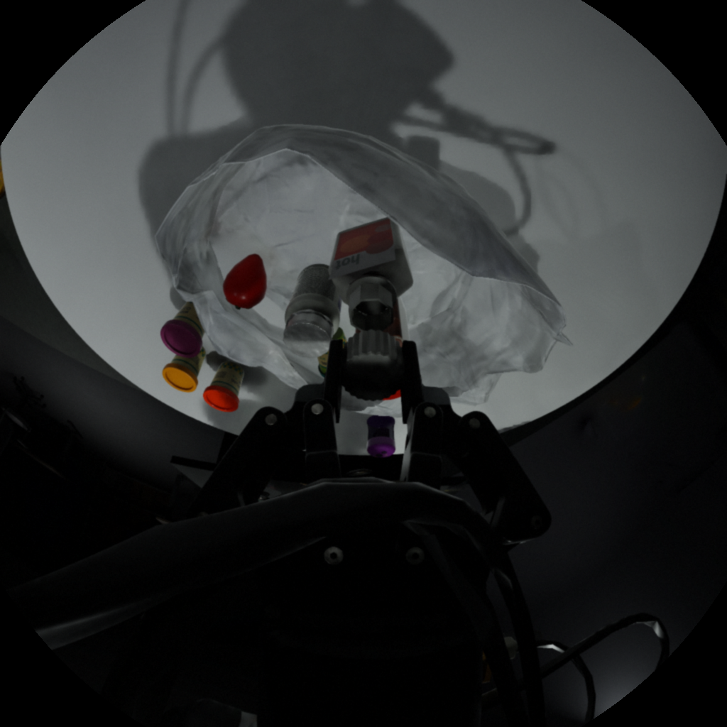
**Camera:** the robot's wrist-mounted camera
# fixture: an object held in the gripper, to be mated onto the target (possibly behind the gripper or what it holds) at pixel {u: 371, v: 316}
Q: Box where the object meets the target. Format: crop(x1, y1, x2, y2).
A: crop(300, 260, 430, 390)
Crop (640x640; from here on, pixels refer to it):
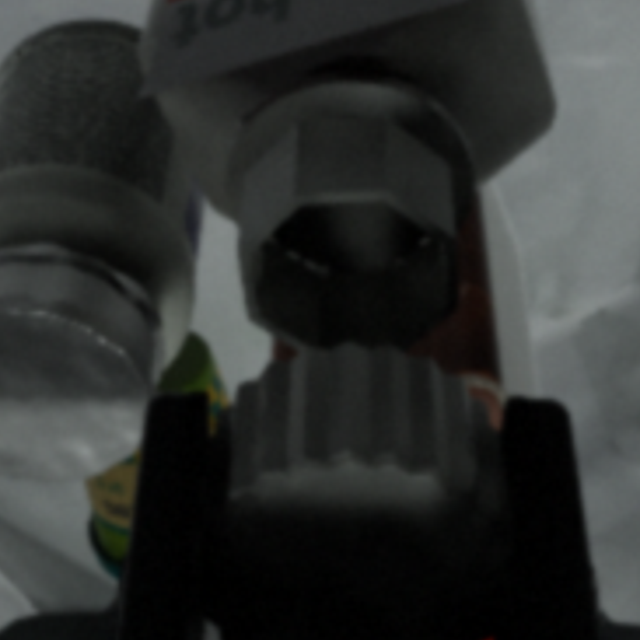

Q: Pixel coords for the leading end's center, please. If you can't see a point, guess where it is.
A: x=354, y=471

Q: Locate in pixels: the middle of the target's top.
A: x=349, y=279

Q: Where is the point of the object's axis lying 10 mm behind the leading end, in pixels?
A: x=354, y=529

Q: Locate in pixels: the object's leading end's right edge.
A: x=506, y=471

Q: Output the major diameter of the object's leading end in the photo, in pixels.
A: 304

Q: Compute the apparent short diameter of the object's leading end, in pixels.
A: 244

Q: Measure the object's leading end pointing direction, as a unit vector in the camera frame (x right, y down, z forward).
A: [0.02, -0.62, 0.79]

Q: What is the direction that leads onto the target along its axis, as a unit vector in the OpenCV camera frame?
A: [0.02, -0.74, 0.67]

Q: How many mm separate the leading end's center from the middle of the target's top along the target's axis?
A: 26.2 mm

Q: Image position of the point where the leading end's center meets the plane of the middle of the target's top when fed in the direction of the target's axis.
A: x=354, y=314

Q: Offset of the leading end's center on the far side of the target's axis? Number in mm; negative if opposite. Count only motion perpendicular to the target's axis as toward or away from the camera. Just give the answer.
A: 5.5

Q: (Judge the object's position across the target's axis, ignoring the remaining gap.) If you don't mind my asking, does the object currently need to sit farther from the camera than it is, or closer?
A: closer

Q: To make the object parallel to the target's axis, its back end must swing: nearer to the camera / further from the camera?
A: Further

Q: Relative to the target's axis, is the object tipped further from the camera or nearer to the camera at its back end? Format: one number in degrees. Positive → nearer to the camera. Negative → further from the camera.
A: 9.8

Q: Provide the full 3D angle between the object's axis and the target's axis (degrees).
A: 9.8

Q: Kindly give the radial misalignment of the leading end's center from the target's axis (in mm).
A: 5.6
